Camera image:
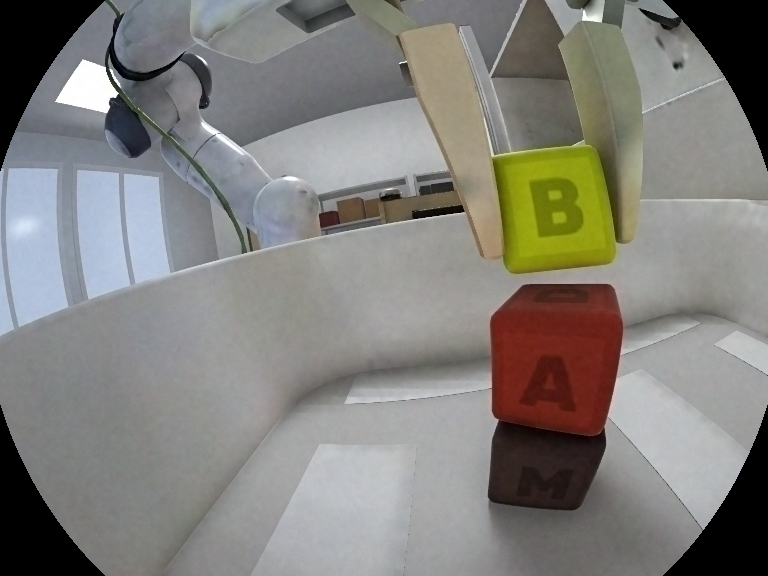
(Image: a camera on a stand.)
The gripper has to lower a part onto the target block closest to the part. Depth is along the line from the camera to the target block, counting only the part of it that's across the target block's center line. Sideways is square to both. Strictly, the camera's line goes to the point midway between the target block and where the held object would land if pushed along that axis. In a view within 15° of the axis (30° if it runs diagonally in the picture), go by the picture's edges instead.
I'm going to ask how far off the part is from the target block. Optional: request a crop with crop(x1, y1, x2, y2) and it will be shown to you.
crop(390, 70, 680, 360)
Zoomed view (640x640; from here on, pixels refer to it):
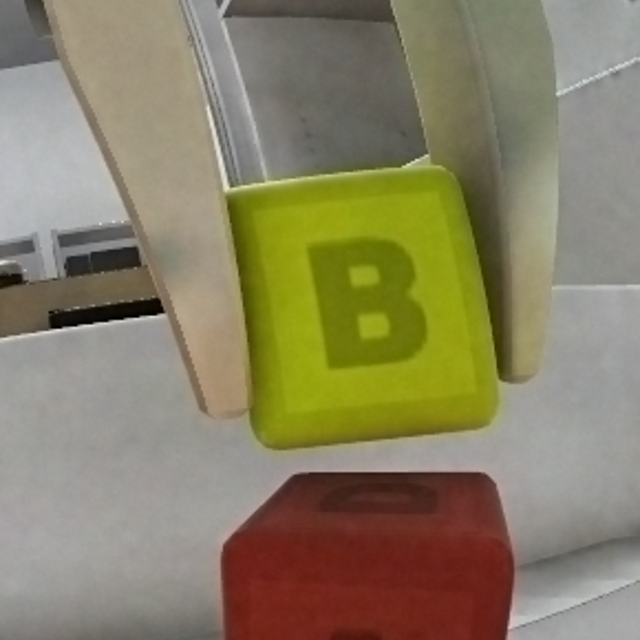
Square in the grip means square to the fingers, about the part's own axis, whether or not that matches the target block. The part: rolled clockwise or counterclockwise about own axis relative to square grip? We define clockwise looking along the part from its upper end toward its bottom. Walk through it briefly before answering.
Across its bottom, its midline runs from (257, 445) to (462, 423)
Square in the fingers, that would run from (258, 446) to (456, 423)
So it's rolled about 8° clockwise
Answer: Clockwise
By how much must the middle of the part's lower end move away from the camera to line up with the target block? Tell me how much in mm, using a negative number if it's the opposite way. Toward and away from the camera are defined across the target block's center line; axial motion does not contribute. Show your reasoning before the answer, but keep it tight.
Bottom at (363, 434), target block at (378, 497)
Gap along the axis ≈ 5.4 mm
Pushed straight on, it lands at (364, 470)
Its miss has a component of 27.4 px away from the camera
Scale that way ≈ 1.81 px/mm
Offset = 27.4 / 1.81 = 15.1 mm
Answer: -15.1
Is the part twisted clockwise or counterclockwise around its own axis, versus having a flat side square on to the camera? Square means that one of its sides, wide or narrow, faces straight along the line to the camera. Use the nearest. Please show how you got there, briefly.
Across its bottom, its midline runs from (257, 445) to (462, 423)
Square to the camera, that would run from (258, 443) to (467, 424)
So it's rolled about 11° counterclockwise
Answer: Counterclockwise
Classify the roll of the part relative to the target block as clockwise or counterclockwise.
Counterclockwise
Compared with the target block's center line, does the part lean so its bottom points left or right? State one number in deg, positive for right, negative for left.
+2
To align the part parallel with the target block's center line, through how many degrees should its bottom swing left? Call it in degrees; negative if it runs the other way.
+2
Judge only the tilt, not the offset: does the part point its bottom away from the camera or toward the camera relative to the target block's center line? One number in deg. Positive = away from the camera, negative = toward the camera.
-6
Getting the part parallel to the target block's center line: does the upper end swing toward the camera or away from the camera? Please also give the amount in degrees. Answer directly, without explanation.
Toward, 6 degrees
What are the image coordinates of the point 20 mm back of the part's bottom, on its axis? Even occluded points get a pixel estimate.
(344, 298)
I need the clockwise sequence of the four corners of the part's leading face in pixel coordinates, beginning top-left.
(255, 439), (432, 420), (504, 428), (259, 454)
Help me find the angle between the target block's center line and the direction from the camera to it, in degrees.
75 degrees
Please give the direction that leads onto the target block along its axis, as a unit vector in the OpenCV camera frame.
[0.17, 0.97, 0.18]
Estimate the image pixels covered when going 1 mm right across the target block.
7.5
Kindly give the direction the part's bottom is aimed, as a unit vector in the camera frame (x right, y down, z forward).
[0.14, 0.99, 0.07]
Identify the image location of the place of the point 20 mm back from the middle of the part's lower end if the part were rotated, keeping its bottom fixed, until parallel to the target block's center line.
(348, 296)
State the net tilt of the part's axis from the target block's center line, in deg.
6 degrees
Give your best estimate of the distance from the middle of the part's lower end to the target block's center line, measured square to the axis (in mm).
15.3 mm
